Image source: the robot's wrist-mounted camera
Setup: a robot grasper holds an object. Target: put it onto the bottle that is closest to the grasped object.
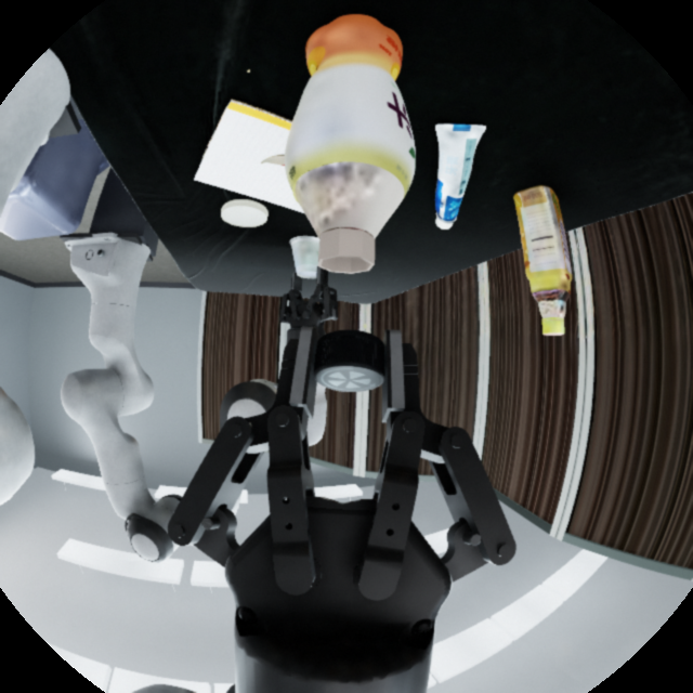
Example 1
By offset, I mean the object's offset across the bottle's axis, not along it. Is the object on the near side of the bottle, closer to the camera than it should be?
No
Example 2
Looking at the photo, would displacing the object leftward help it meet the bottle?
Yes
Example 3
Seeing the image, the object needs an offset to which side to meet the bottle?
The left
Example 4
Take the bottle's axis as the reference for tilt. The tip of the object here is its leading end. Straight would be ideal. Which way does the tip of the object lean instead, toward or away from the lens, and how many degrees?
Away from the lens, 27.2°
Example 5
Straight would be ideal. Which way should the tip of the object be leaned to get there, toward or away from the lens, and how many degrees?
Toward the lens, 27.2°
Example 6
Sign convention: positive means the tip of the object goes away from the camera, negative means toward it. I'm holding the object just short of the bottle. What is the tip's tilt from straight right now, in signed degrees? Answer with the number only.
27.2
